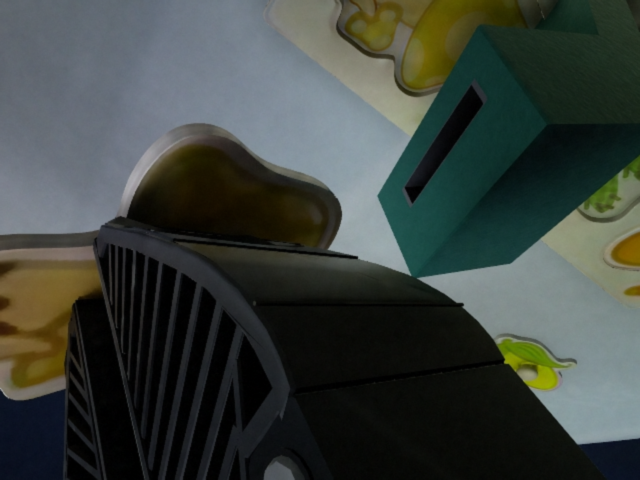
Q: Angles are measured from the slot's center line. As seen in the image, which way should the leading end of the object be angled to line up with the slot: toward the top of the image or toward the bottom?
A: bottom

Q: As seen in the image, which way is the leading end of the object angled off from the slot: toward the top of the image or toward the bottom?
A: top

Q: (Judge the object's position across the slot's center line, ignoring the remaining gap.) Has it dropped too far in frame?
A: Yes

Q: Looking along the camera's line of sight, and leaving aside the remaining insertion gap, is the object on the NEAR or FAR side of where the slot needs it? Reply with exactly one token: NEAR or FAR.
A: NEAR

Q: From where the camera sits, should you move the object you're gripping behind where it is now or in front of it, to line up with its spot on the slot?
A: Behind

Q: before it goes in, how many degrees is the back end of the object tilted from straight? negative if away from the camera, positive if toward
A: +3°

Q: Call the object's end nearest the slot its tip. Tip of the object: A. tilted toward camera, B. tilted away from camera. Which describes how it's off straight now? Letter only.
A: B

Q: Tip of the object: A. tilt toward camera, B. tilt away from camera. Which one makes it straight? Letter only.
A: A

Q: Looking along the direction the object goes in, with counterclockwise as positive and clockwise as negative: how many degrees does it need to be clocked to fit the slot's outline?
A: -12°

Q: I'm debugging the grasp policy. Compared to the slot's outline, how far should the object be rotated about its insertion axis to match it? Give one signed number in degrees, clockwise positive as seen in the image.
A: 12°
